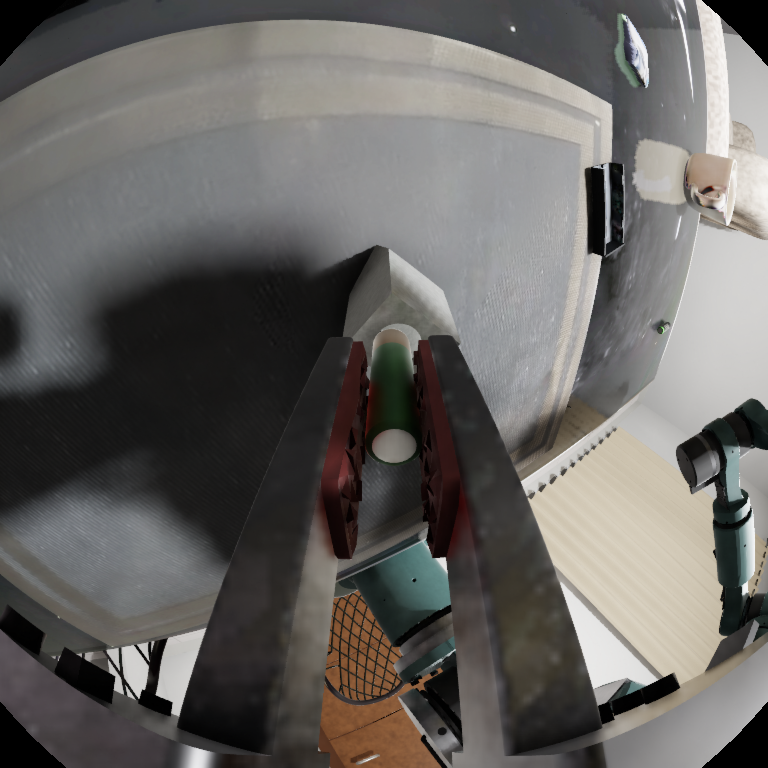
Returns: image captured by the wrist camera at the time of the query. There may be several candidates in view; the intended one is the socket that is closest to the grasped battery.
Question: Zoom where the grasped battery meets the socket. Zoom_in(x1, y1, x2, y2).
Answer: zoom_in(290, 260, 510, 480)
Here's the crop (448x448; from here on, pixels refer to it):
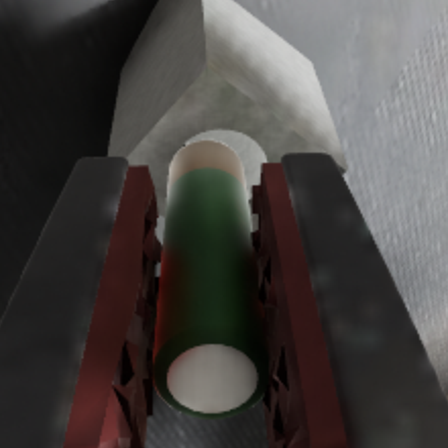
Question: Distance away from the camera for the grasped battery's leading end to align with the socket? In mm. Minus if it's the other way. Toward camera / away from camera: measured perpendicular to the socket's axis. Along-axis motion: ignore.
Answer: 4
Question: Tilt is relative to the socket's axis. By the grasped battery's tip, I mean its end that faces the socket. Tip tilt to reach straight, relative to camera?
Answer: 11° toward the camera.
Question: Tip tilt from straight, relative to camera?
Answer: 11° away from the camera.
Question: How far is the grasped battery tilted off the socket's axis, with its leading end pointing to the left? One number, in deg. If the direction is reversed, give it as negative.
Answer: 0
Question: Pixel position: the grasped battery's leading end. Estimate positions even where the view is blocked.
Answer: (206, 169)
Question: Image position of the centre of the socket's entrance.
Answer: (220, 170)
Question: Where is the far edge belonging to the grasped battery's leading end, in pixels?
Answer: (208, 201)
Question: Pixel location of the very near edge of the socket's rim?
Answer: (217, 129)
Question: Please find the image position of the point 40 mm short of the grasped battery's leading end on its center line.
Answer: (211, 348)
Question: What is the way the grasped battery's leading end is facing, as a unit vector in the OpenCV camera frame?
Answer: [0.01, -0.50, 0.86]
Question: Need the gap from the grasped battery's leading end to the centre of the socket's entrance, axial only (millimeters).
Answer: 5 mm
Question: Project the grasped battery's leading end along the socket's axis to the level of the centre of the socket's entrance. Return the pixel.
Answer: (205, 149)
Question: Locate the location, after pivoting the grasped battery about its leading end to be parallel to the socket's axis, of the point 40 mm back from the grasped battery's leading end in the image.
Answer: (216, 404)
